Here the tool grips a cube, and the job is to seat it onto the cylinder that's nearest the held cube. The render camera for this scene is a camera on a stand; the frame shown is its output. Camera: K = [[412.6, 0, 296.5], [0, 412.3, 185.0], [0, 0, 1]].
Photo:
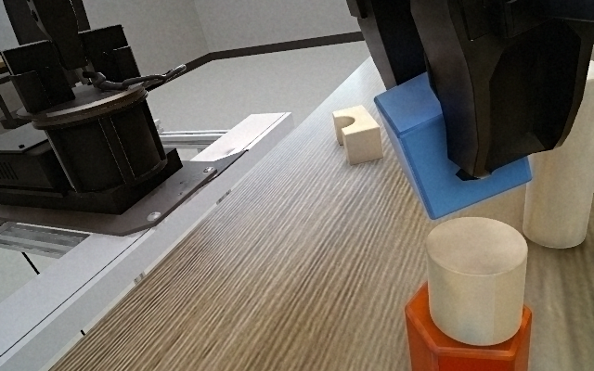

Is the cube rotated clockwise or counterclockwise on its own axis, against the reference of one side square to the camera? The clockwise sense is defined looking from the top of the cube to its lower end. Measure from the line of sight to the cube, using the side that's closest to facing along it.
counterclockwise
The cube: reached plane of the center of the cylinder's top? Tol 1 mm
no
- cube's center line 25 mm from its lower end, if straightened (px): [458, 94]
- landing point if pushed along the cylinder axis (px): [462, 233]
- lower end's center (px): [460, 175]
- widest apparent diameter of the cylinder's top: 103 px
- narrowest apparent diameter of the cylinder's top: 58 px
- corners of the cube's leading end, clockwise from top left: [402, 171], [484, 135], [535, 181], [431, 223]
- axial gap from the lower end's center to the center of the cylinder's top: 21.2 mm
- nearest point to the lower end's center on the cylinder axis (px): [473, 183]
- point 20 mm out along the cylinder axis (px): [473, 186]
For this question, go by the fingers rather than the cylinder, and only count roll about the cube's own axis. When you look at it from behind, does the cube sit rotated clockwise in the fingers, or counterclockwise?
clockwise
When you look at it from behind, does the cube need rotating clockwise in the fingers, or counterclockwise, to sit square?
counterclockwise
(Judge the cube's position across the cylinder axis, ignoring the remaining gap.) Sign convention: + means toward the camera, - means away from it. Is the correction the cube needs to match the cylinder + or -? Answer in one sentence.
The correction is +.
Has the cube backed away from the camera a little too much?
Yes
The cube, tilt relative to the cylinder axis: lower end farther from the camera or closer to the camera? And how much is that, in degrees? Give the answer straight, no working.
farther, 8°
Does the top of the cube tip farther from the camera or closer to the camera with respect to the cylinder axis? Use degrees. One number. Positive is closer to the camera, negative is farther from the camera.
8
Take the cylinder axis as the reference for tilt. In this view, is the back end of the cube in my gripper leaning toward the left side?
Yes
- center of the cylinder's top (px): [474, 242]
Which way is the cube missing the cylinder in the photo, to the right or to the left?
It's missing it to the left.
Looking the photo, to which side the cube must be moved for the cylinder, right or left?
Right
